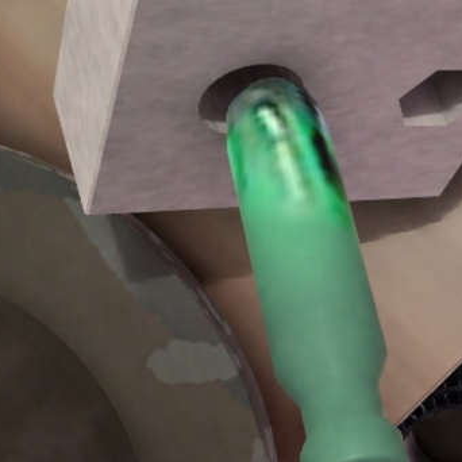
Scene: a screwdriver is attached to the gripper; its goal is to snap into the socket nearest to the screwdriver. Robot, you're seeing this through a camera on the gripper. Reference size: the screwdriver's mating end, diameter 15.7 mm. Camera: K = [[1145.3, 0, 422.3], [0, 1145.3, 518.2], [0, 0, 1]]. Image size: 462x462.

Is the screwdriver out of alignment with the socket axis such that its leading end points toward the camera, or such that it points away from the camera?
Away
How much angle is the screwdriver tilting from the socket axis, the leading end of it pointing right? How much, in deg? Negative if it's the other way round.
3
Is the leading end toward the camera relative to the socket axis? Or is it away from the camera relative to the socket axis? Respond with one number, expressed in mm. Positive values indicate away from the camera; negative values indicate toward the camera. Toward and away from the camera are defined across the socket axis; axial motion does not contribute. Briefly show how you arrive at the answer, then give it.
Leading end at (270, 102), socket at (251, 100)
Gap along the axis ≈ 3.3 mm
Pushed straight in, it lands at (264, 84)
Its miss has a component of 11.3 px toward the camera
Scale that way ≈ 3.95 px/mm
Offset = 11.3 / 3.95 = 2.9 mm
Answer: -2.9
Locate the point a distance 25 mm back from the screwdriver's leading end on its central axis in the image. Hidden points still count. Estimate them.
(301, 234)
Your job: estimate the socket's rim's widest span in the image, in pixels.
109
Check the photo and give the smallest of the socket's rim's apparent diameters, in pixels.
66
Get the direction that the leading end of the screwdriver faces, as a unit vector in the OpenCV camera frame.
[-0.23, -0.90, 0.38]
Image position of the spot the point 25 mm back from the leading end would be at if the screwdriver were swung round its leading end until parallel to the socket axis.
(315, 246)
